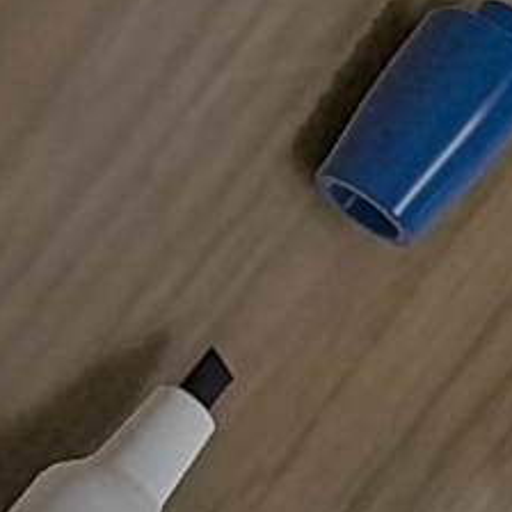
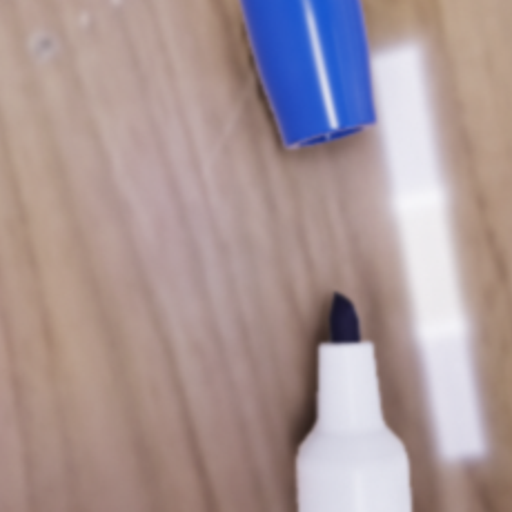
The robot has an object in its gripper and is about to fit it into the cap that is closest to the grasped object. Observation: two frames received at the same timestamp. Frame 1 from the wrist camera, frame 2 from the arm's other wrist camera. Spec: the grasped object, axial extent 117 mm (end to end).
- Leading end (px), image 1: [222, 351]
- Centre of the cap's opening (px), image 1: [363, 211]
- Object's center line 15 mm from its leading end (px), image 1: [150, 440]
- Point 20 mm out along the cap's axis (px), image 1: [262, 338]
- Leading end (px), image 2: [339, 290]
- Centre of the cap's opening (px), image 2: [330, 136]
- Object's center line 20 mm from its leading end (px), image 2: [345, 411]
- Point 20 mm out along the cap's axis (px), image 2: [358, 257]
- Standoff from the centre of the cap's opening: 25 mm
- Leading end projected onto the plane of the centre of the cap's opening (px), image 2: [304, 143]
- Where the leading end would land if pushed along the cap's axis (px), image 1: [348, 192]
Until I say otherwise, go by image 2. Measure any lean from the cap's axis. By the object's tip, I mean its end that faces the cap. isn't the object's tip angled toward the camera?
no
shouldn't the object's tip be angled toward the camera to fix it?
yes
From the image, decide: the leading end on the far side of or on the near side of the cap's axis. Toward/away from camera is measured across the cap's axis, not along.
Near side
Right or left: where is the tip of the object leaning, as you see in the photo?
right
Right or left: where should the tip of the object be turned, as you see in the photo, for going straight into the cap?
left
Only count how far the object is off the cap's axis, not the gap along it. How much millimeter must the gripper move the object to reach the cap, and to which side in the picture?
4 mm to the right
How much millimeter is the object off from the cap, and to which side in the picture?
4 mm to the left
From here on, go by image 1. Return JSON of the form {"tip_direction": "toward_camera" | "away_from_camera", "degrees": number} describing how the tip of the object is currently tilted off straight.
{"tip_direction": "away_from_camera", "degrees": 17}
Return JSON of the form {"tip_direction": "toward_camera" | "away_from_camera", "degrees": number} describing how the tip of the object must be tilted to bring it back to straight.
{"tip_direction": "toward_camera", "degrees": 17}
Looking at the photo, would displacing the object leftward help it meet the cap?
No
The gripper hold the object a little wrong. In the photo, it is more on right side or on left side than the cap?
Left side
